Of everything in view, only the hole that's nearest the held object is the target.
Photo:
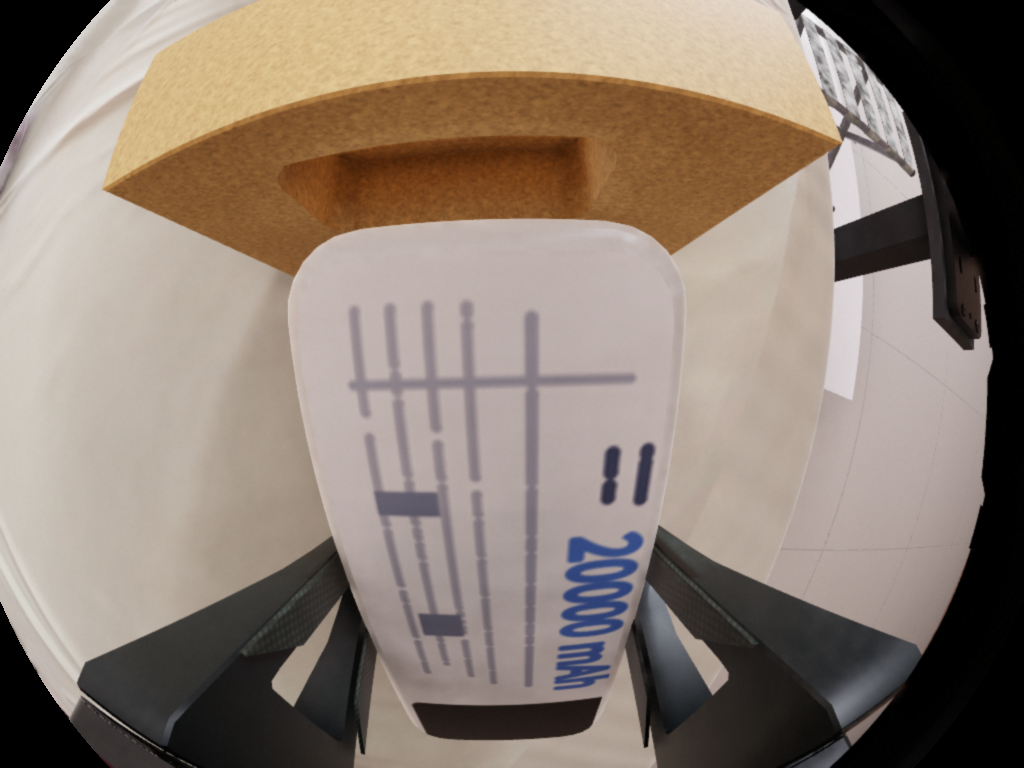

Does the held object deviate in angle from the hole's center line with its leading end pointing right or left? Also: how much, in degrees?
left, 1 degree
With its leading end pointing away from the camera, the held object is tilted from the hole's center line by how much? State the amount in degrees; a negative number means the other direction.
-15
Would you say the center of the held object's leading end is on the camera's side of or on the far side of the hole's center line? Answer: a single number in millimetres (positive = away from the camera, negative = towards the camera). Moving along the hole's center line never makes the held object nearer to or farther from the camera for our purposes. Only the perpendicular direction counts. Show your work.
Leading end at (484,227), hole at (446,189)
Gap along the axis ≈ 14.0 mm
Pushed straight in, it lands at (483,164)
Its miss has a component of 24.5 px towards the camera
Scale that way ≈ 2.23 px/mm
Offset = 24.5 / 2.23 = 11.0 mm
Answer: -11.0
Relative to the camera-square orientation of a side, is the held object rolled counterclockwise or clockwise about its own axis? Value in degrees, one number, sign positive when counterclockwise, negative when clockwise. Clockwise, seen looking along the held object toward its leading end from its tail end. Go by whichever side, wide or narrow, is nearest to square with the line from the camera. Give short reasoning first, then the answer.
Across its leading end, its midline runs from (351,238) to (620,229)
Square to the camera, that would run from (349,237) to (619,230)
So it's rolled about 2° counterclockwise
Answer: +2
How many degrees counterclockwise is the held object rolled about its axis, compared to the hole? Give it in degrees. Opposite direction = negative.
0
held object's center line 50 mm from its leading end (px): (492,471)
